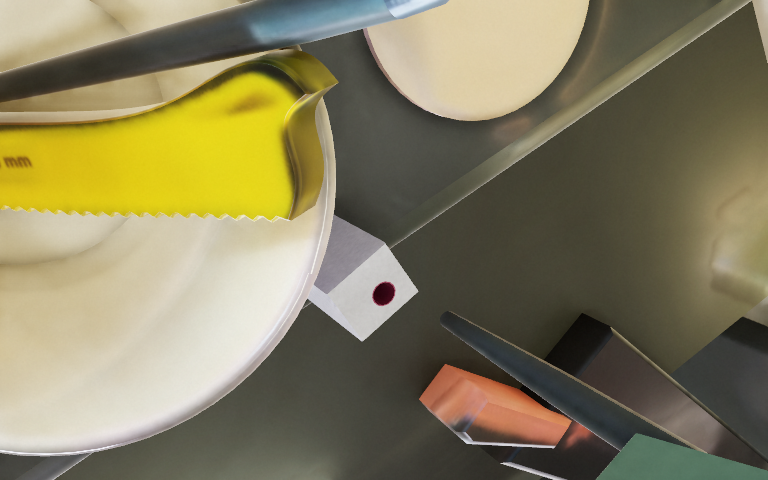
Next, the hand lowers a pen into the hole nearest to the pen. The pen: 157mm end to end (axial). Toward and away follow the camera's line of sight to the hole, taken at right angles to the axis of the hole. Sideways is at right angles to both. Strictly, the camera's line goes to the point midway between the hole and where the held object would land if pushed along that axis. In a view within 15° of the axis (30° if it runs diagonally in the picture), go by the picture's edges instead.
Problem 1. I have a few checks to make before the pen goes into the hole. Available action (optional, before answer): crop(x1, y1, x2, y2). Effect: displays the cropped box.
crop(310, 230, 520, 440)
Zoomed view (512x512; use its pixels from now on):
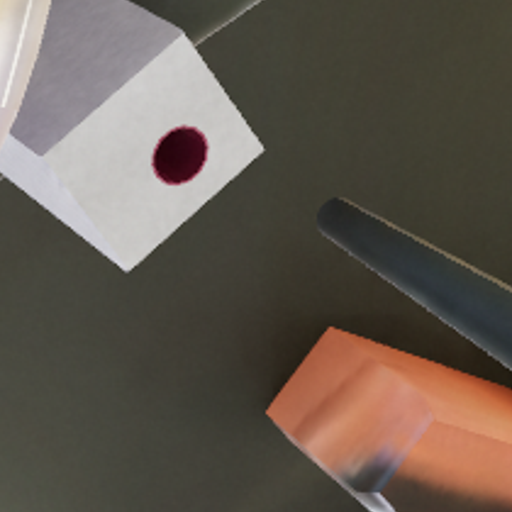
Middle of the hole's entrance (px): [180, 155]
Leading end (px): [330, 214]
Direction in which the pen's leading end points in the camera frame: [-0.40, -0.21, 0.89]
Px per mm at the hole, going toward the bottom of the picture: 9.6
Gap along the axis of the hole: 2.36 cm
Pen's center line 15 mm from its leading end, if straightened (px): [414, 266]
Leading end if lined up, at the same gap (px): [291, 228]
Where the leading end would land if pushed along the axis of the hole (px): [216, 143]
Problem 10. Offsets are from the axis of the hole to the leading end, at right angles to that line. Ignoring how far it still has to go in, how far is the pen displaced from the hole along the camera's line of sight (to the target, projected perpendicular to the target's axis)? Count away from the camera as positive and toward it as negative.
+3.0 mm
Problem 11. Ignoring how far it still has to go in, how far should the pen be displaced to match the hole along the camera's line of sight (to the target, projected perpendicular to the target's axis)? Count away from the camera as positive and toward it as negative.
-3.0 mm
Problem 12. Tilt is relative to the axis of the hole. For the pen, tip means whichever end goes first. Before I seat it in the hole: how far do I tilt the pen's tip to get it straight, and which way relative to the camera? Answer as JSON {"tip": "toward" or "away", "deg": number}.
{"tip": "toward", "deg": 4}
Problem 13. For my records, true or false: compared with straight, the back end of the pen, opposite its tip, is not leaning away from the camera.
True
